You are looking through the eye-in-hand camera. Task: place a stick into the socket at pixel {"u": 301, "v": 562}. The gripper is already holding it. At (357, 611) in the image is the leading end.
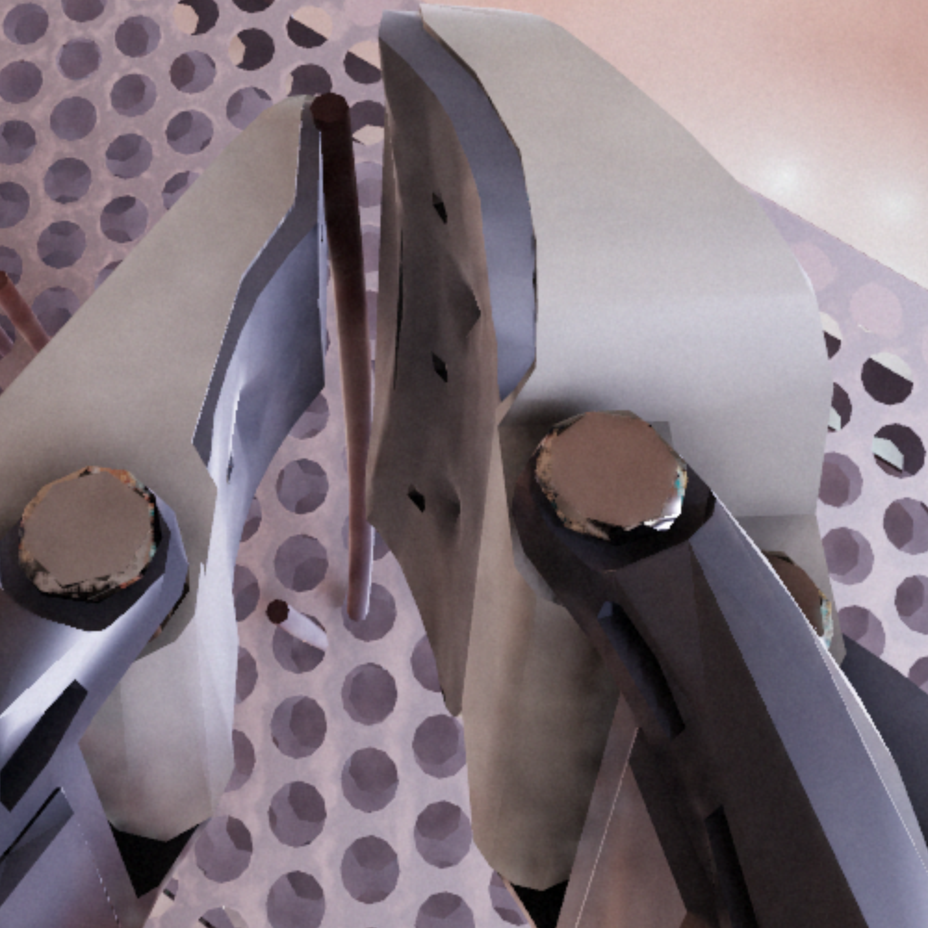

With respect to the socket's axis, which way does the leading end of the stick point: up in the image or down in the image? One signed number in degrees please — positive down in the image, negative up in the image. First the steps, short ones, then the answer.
Leading end at (357, 611)
50 mm back along its center line: (349, 464)
If it were straight, that would be at (345, 589)
The difference has a component of 125.9 px up in the image
At about 9.31 px/mm, that's 125.9 / 9.31 = 13.5 mm
Its back end leans asin(13.5 / 50) = 16° that way, so its leading end points down in the image
Answer: 16
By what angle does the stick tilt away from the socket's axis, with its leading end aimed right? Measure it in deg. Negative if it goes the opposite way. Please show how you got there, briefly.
Leading end at (357, 611)
50 mm back along its center line: (349, 464)
If it were straight, that would be at (345, 589)
The difference has a component of 3.0 px right
At about 8.84 px/mm, that's 3.0 / 8.84 = 0.3 mm
Its back end leans asin(0.3 / 50) = 0° that way
Answer: 0
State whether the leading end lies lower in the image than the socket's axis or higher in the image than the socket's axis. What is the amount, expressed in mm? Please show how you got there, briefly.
Leading end at (357, 611), socket at (301, 562)
Gap along the axis ≈ 3.8 mm
Pushed straight in, it lands at (358, 613)
Its miss has a component of 50.3 px down in the image
Scale that way ≈ 7.34 px/mm
Offset = 50.3 / 7.34 = 6.9 mm
Answer: 6.9 mm lower
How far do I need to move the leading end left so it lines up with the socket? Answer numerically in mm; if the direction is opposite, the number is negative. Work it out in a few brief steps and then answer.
Leading end at (357, 611), socket at (301, 562)
Gap along the axis ≈ 3.8 mm
Pushed straight in, it lands at (358, 613)
Its miss has a component of 57.8 px right
Scale that way ≈ 6.84 px/mm
Offset = 57.8 / 6.84 = 8.5 mm
Answer: 8.5
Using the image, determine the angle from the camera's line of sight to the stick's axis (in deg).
18
